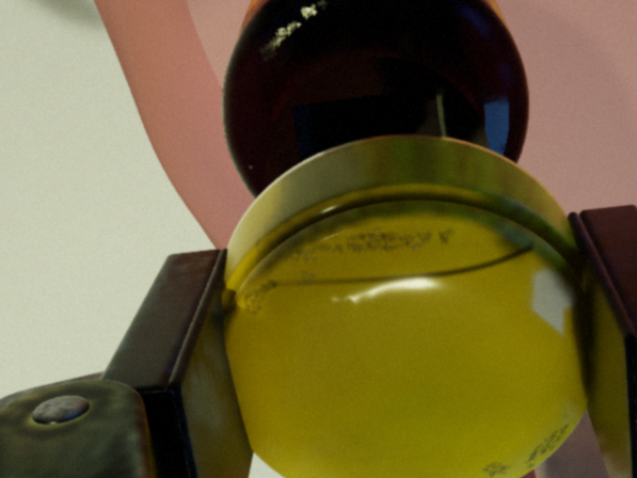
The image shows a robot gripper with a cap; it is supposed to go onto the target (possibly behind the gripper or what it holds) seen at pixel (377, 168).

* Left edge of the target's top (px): (263, 174)
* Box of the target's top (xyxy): [264, 57, 489, 271]
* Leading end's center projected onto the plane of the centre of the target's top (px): (393, 170)
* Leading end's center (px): (401, 294)

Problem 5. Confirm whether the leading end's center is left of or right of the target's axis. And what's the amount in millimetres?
Right, 2.2 mm

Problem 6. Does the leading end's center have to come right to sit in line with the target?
No
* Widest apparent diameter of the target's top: 227 px
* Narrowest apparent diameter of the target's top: 213 px

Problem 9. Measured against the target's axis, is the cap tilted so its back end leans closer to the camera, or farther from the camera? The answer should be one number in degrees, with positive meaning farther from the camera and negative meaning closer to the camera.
11

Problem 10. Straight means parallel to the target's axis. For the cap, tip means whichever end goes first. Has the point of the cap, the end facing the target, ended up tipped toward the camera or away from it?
Toward the camera
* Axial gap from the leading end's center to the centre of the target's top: 41.2 mm

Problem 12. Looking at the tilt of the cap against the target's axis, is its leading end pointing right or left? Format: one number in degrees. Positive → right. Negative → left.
-1

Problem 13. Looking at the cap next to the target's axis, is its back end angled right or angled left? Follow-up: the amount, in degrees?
Right, 1 deg
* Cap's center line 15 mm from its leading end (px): (410, 380)

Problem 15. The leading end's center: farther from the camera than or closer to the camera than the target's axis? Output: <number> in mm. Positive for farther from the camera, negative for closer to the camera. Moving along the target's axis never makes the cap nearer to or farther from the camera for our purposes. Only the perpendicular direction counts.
0.4
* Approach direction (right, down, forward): [0.00, -0.43, 0.90]
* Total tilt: 11 deg
